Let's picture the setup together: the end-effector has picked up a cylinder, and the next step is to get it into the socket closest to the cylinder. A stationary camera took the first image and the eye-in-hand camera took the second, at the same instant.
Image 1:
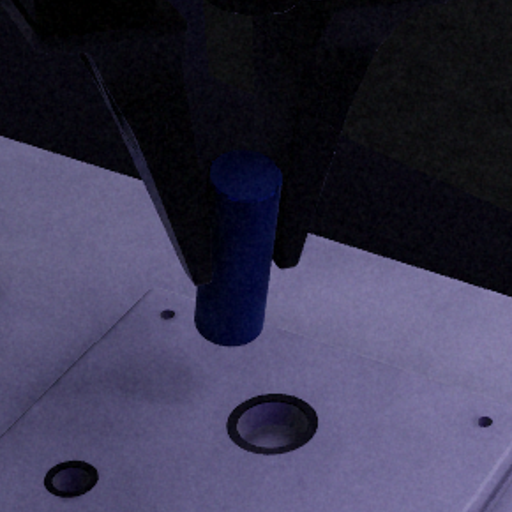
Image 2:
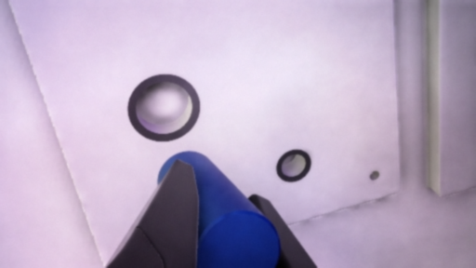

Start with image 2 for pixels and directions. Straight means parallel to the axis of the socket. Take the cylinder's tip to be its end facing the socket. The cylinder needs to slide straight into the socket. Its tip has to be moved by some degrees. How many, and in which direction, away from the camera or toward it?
11.6 degrees, toward the camera.
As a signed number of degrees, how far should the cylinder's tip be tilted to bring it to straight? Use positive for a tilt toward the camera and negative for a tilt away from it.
+11.6°
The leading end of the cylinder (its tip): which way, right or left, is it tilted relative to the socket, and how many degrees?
Left, 5.5°
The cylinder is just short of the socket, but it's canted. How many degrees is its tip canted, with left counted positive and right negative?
+5.5°
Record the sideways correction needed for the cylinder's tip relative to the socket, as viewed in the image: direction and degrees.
Right, 5.5°
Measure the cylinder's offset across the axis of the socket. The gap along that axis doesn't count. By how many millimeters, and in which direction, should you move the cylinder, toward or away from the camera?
9.8 mm toward the camera
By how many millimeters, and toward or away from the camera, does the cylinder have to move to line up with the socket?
9.8 mm toward the camera.
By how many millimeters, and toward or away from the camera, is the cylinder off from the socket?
9.8 mm away from the camera.
